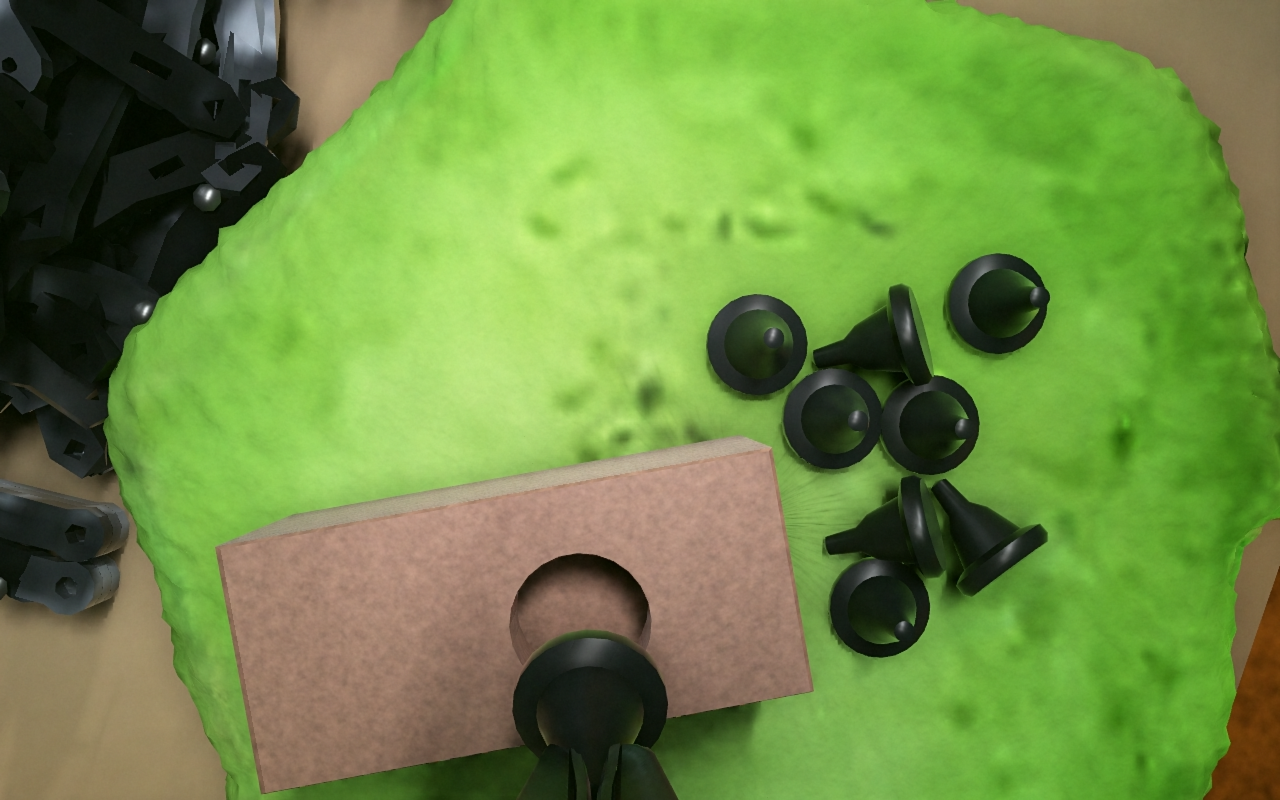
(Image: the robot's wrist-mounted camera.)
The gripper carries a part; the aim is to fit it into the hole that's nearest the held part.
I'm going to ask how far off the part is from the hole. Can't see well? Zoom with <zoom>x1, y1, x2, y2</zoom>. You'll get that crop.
<zoom>430, 450, 750, 770</zoom>
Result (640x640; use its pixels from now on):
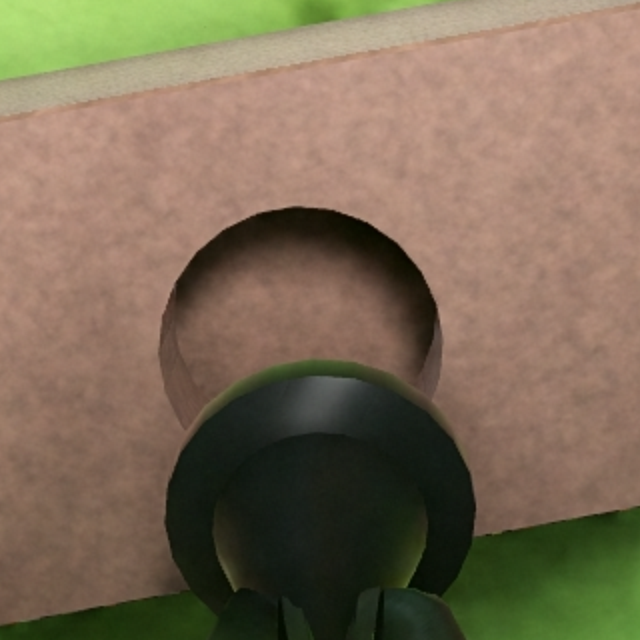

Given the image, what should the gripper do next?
Swing the part's tail end 15 degrees toward the top of the picture, pivoting on its leading end. Shift the part 0.0017 m left and 0.0018 m toward the top of the picture. Then guide it straight in.

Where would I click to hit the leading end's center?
(321, 486)

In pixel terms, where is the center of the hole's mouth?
(301, 348)

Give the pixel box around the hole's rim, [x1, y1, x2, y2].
[158, 206, 443, 489]

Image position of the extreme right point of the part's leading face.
(473, 484)

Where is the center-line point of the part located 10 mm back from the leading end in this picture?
(318, 603)

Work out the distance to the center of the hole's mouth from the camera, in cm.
12.8 cm

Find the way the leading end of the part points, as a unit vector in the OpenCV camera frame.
[-0.03, -0.27, 0.96]

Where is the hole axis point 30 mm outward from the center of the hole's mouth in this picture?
(284, 501)

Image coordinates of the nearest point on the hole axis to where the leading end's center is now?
(289, 452)

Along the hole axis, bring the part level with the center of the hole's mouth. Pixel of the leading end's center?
(327, 375)

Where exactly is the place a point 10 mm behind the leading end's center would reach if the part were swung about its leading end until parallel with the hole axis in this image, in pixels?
(317, 553)
